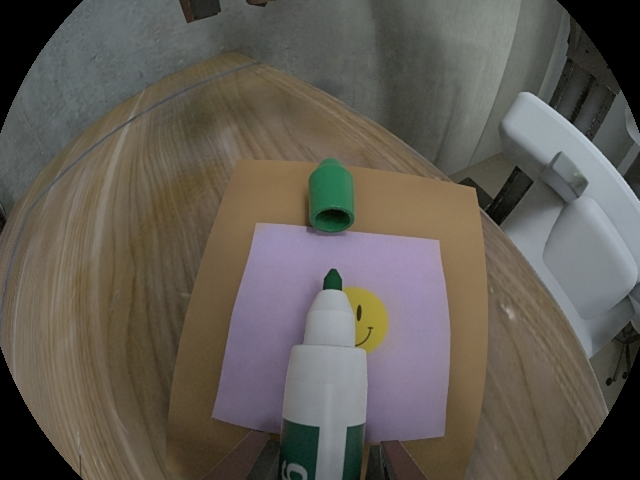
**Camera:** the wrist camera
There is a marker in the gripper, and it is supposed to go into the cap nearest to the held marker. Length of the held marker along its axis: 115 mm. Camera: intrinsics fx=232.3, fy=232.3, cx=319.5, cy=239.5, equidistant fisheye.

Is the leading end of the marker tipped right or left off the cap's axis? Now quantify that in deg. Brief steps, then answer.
Leading end at (333, 269)
50 mm back along its center line: (319, 466)
If it were straight, that would be at (335, 463)
The difference has a component of 15.2 px left
At about 4.52 px/mm, that's 15.2 / 4.52 = 3.4 mm
Its back end leans asin(3.4 / 50) = 4° that way, so its leading end points right
Final answer: right, 4°
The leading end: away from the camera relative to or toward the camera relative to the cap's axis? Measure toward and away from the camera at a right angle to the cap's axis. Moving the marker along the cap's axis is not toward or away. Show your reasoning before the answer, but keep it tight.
Leading end at (333, 269), cap at (332, 220)
Gap along the axis ≈ 22.5 mm
Pushed straight in, it lands at (331, 204)
Its miss has a component of 16.9 px toward the camera
Scale that way ≈ 1.86 px/mm
Offset = 16.9 / 1.86 = 9.1 mm
Final answer: toward
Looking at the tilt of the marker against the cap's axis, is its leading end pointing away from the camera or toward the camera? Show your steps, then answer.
If it were straight, the marker would be seen about 66° from end-on
It's seen about 63° from end-on
Its back end leans 66 - 63 = 3° toward the camera, so its leading end points away from the camera
Final answer: away
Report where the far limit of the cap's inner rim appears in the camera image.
(332, 230)
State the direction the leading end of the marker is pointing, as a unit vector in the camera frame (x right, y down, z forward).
[0.07, -0.83, 0.56]
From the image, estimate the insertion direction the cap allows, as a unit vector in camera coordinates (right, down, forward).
[0.00, -0.85, 0.52]
